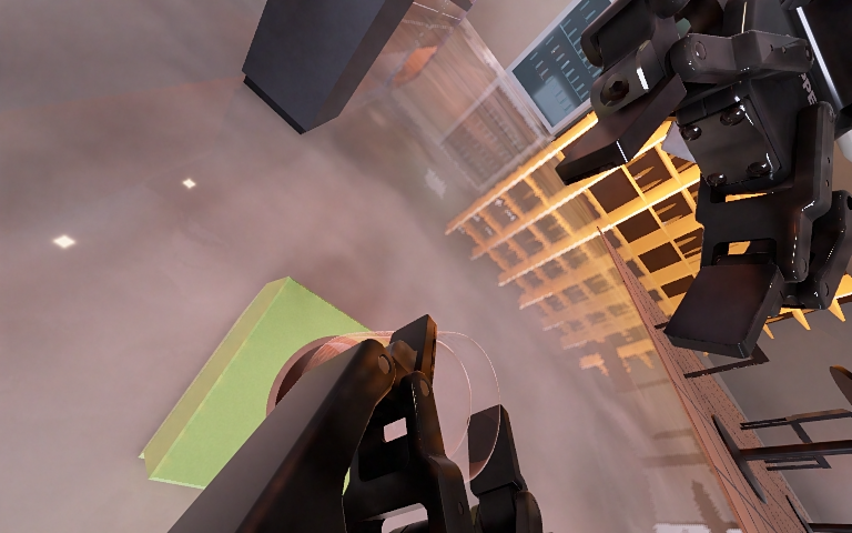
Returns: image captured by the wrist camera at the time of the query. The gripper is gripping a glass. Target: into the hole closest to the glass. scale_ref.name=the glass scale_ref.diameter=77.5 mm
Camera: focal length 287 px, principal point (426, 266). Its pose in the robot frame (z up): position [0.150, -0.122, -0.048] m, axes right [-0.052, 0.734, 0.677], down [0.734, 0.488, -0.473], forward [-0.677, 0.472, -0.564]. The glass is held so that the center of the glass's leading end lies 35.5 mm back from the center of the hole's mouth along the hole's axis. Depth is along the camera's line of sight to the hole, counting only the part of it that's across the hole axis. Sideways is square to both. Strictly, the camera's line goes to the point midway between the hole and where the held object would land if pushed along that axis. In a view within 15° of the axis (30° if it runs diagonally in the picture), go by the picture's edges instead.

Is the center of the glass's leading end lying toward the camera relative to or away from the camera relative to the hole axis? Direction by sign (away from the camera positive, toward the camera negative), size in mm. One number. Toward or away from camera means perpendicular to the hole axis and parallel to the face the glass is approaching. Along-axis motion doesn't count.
-5
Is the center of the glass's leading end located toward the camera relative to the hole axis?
Yes
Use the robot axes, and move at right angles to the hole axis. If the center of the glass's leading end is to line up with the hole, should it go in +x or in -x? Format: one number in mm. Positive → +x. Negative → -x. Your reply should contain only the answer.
6
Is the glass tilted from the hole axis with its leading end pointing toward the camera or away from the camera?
Away
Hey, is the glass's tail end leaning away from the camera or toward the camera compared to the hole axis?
Toward
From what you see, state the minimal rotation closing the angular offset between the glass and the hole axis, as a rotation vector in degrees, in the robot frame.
[-5, 4, 1]
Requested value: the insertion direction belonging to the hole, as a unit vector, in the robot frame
[-0.31, -0.13, -0.94]
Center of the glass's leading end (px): (354, 392)
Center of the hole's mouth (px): (330, 396)
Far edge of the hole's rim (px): (370, 407)
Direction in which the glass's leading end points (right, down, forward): [-0.68, 0.26, 0.69]
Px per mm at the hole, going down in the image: 1.5
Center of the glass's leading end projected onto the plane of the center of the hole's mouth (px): (328, 386)
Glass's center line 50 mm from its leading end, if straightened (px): (405, 406)
